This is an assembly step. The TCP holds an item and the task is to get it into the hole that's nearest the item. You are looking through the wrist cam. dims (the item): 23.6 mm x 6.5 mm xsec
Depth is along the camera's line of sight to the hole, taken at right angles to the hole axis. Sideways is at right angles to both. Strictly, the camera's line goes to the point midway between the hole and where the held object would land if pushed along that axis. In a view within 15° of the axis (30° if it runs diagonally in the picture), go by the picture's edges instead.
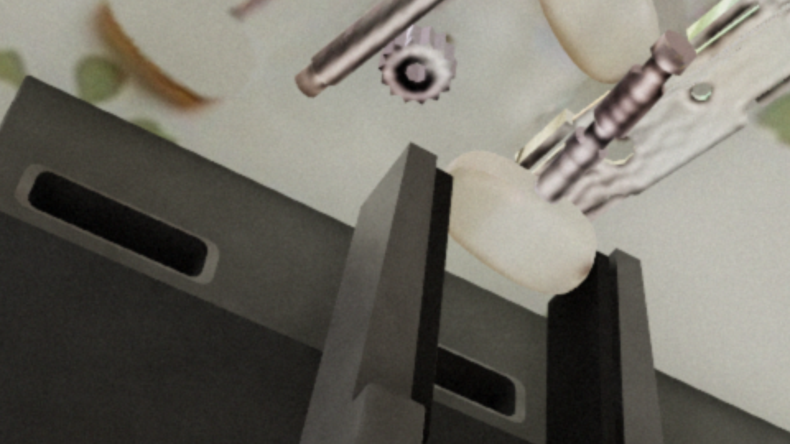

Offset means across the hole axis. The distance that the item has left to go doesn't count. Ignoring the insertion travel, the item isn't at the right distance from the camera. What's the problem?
It's too close to the camera.

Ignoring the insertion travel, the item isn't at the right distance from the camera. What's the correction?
Move it farther from the camera.

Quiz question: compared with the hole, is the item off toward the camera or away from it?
Toward it

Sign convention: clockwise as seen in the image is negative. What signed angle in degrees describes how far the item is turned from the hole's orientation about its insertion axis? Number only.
-12

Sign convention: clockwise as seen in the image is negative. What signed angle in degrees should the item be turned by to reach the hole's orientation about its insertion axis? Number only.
12

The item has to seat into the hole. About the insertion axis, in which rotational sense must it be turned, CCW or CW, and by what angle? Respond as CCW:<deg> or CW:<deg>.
CCW:12

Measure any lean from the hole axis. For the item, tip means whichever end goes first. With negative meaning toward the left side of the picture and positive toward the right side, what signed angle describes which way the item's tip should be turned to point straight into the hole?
+3°

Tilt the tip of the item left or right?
Right

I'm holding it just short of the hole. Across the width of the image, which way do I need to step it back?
To the right.

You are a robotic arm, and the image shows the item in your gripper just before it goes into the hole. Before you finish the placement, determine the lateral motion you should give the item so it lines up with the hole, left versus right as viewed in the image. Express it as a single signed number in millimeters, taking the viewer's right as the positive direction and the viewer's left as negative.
+5.2 mm

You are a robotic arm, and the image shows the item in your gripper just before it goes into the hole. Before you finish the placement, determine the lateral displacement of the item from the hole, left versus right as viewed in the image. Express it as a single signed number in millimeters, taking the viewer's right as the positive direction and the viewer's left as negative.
-5.2 mm

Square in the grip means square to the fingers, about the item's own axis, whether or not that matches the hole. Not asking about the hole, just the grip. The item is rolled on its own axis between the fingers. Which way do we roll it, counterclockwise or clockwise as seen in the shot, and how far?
Counterclockwise, 12°

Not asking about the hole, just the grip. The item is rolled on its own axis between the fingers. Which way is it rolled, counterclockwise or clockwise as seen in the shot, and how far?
Clockwise, 12°
